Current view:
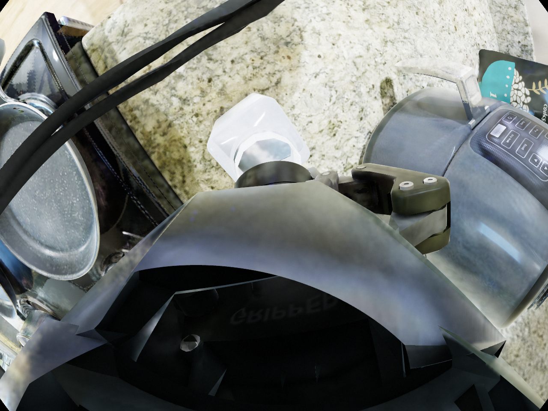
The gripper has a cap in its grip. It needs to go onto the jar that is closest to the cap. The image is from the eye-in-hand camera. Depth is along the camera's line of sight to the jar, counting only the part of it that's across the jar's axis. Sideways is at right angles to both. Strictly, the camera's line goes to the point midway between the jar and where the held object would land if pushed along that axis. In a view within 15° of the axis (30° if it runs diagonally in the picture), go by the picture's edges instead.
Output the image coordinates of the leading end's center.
[273, 188]

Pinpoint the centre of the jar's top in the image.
[269, 169]

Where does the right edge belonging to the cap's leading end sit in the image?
[312, 178]

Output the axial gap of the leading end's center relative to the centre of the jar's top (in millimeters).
12.4

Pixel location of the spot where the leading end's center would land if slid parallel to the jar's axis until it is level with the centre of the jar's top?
[270, 181]

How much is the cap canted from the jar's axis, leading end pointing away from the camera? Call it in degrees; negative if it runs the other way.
-23

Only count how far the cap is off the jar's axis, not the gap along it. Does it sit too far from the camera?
Yes.

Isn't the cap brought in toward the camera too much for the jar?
No

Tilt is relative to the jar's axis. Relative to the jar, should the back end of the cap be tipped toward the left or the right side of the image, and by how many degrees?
Toward the right side, 10 degrees
